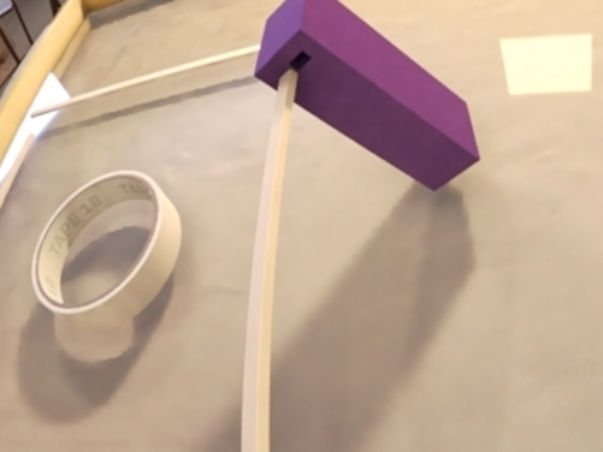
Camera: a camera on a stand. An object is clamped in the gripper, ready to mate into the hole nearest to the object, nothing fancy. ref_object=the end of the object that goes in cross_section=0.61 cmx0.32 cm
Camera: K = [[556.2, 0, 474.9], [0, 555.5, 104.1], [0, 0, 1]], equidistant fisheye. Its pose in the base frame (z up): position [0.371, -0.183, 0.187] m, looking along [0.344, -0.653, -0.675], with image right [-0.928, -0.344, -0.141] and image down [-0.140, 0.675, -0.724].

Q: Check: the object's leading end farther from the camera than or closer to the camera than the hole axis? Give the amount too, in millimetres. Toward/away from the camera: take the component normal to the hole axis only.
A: 5.7 mm farther
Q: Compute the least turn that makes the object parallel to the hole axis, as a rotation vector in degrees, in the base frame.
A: [0, 0, 1]
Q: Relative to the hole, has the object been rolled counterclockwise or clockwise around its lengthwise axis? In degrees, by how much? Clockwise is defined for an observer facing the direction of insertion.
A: 1° clockwise
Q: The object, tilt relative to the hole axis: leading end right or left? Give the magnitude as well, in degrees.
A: 1° right
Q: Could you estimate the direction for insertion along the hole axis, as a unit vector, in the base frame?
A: [0.50, -0.86, 0.00]
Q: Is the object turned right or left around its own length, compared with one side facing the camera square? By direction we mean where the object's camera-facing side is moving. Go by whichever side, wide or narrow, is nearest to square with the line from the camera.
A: Right
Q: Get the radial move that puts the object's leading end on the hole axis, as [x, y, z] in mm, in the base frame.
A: [-4.5, -2.6, 3.8]
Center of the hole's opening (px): x=300, y=60
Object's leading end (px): x=288, y=76
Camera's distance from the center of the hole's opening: 18.2 cm
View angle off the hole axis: 37°
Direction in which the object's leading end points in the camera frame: [-0.16, -0.66, 0.74]
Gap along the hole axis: 1.4 mm
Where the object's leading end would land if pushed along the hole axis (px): x=289, y=73
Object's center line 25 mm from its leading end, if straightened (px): x=281, y=129
